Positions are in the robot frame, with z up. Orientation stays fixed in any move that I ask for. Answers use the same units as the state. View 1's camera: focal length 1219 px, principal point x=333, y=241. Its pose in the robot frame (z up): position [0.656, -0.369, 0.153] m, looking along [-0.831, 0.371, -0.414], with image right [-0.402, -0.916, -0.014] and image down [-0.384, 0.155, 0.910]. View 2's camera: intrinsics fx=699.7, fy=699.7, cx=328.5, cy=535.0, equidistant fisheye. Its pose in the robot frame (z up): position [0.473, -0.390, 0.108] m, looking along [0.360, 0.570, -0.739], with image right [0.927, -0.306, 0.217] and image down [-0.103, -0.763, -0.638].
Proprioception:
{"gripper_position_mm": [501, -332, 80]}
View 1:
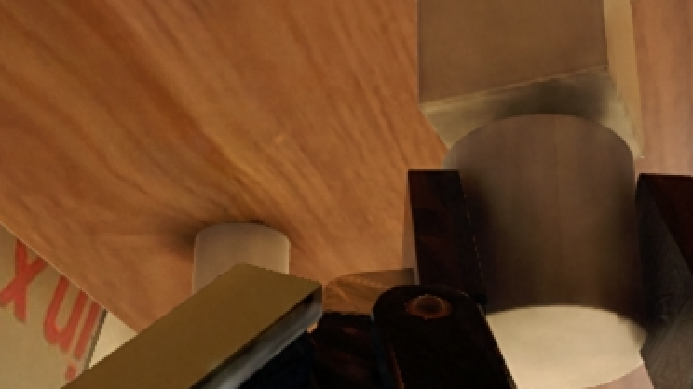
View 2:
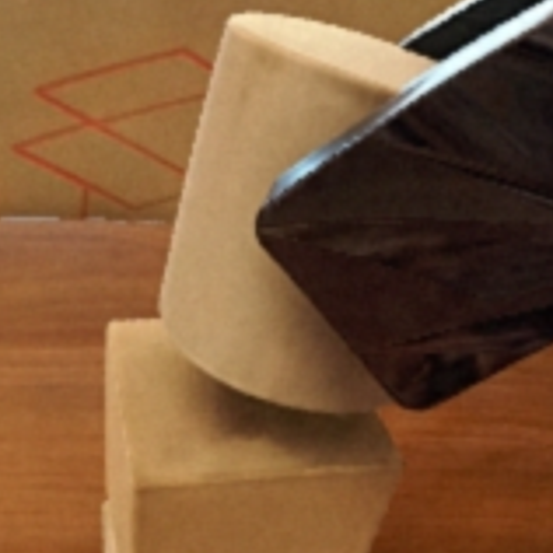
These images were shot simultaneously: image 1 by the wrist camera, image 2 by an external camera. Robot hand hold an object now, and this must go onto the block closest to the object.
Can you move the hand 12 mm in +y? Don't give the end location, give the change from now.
[0, 12, 0]
